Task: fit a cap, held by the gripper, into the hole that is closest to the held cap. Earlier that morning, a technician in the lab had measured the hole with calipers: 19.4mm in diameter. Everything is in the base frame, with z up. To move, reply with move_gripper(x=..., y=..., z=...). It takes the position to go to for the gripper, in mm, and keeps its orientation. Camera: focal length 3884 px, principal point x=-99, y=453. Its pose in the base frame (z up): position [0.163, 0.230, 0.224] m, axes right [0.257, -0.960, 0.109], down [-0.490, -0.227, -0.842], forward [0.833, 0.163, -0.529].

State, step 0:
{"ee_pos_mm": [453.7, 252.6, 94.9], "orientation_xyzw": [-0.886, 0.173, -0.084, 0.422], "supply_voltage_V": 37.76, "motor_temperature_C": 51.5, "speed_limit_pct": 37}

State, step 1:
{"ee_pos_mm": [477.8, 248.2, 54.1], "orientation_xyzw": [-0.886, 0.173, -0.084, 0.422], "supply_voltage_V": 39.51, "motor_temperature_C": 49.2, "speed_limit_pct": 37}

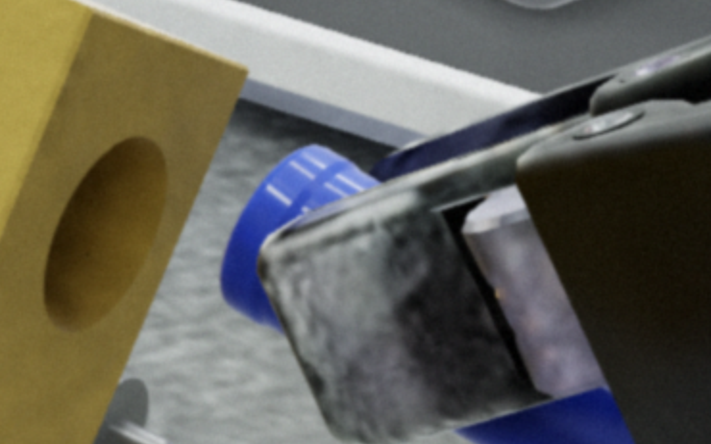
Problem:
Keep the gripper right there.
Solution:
move_gripper(x=477.8, y=248.2, z=54.1)
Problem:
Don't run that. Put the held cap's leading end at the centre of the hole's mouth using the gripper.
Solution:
move_gripper(x=469.5, y=262.0, z=53.7)
